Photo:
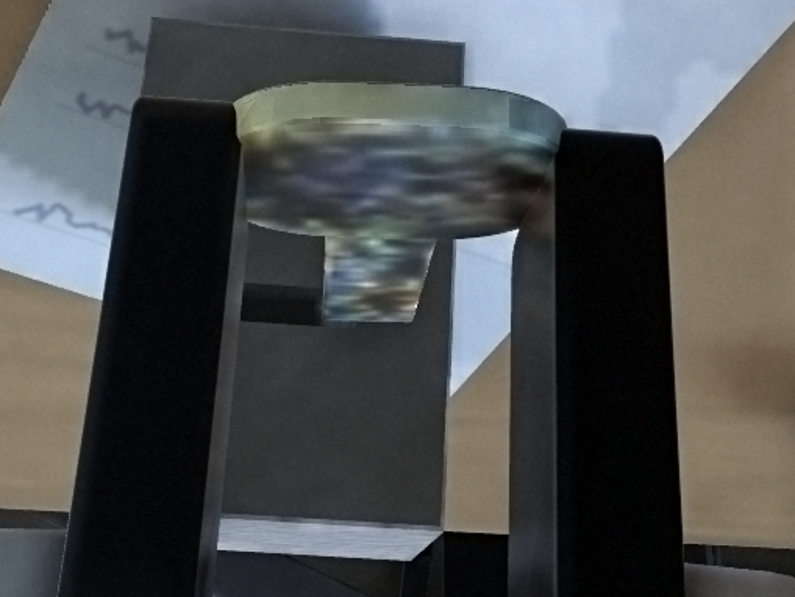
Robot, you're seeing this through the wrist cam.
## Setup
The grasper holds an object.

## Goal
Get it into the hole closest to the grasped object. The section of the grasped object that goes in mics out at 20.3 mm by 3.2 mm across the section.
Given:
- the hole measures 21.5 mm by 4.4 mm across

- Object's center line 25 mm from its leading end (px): (381, 232)
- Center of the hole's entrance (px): (261, 303)
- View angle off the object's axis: 13°
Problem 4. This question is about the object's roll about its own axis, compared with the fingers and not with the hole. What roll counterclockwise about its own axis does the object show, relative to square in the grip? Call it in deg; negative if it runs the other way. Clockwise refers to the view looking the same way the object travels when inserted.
2
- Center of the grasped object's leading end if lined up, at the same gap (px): (258, 238)
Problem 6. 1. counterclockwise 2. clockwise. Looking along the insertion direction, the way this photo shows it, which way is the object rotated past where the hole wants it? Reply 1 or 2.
1
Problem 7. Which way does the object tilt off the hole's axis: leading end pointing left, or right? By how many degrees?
1° right
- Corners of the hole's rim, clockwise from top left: (167, 277), (358, 290), (356, 329), (162, 315)
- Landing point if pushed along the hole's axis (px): (355, 360)
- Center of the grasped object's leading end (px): (367, 305)
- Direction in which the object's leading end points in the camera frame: [-0.09, 0.40, 0.91]
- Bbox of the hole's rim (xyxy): [162, 277, 358, 329]
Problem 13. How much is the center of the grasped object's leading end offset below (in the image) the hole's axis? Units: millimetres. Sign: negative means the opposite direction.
6.2
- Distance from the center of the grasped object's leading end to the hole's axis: 12.3 mm
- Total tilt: 1°
